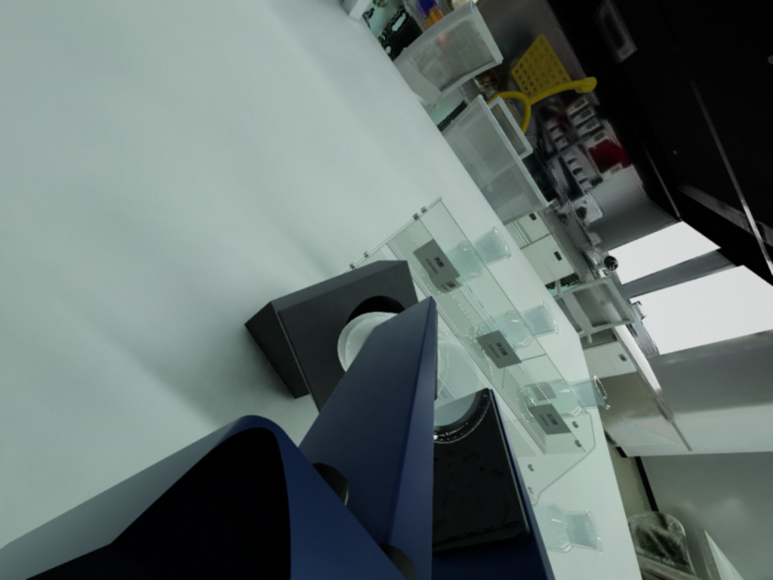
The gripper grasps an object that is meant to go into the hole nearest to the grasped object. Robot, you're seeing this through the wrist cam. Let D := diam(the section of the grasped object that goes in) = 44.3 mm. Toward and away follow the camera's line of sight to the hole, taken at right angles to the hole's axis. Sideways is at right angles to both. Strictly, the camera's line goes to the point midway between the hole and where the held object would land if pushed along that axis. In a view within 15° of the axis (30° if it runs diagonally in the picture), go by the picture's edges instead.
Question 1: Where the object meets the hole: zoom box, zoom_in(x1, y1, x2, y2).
zoom_in(220, 230, 540, 550)
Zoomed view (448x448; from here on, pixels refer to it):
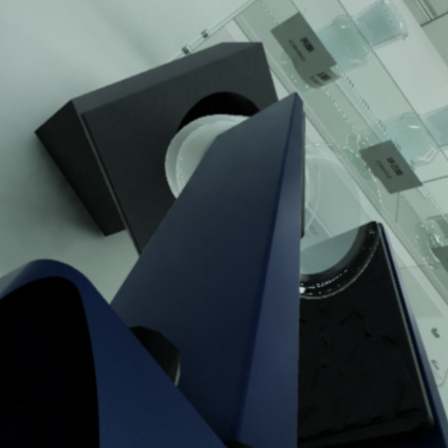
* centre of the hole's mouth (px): (223, 142)
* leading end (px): (213, 163)
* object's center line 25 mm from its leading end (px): (231, 173)
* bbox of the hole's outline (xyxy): [175, 92, 266, 191]
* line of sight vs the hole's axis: 29°
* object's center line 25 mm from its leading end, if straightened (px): (239, 181)
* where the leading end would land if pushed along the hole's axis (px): (208, 160)
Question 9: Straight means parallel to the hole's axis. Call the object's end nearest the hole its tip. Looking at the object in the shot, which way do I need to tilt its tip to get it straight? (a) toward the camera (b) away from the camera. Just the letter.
a
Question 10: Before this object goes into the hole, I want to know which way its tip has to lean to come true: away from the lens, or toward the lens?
Toward the lens
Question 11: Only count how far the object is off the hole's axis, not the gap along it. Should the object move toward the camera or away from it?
away
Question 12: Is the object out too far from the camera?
No
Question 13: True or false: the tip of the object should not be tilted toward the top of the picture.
False
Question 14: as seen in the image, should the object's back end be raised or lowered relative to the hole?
it should be lowered.
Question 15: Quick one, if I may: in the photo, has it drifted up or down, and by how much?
Down, 10.5 mm
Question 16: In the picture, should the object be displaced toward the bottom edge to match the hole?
No
